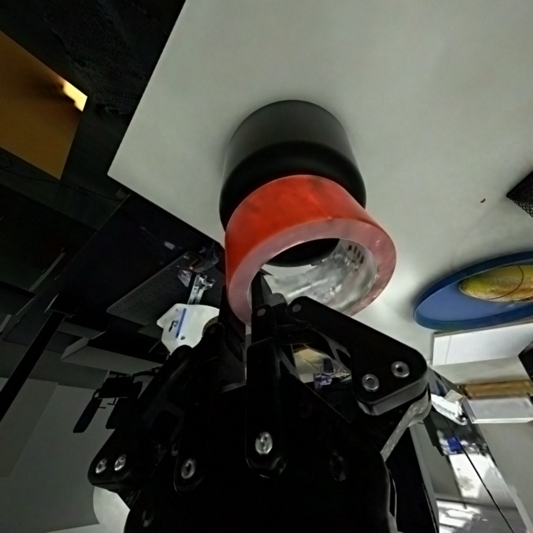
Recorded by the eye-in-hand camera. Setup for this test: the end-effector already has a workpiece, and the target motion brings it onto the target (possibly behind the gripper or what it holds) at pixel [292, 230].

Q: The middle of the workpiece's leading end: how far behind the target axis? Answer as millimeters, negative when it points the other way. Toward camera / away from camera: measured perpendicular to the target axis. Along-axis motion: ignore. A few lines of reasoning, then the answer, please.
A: Leading end at (292, 240), target at (292, 230)
Gap along the axis ≈ 12.5 mm
Pushed straight on, it lands at (291, 229)
Its miss has a component of 1.6 px toward the viewer
Scale that way ≈ 0.96 px/mm
Offset = 1.6 / 0.96 = 1.7 mm
So: -1.7
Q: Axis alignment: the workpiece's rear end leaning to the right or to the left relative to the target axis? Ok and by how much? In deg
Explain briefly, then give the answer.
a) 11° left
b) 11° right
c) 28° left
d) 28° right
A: Leading end at (292, 240)
30 mm back along its center line: (303, 268)
If it were straight, that would be at (295, 272)
The difference has a component of 8.8 px to the right
At about 1.54 px/mm, that's 8.8 / 1.54 = 5.7 mm
Its rear end leans asin(5.7 / 30) = 11° that way, so its leading end points to the left
So: b
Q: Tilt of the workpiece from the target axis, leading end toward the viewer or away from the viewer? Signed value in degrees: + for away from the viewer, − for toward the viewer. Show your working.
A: Leading end at (292, 240)
30 mm back along its center line: (303, 268)
If it were straight, that would be at (295, 272)
The difference has a component of 2.6 px toward the viewer
At about 0.93 px/mm, that's 2.6 / 0.93 = 2.8 mm
Its rear end leans asin(2.8 / 30) = 5° that way, so its leading end points away from the viewer
So: 5
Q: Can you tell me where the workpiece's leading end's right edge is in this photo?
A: (357, 225)
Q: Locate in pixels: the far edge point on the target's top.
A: (295, 263)
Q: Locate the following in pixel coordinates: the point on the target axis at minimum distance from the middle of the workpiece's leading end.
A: (294, 242)
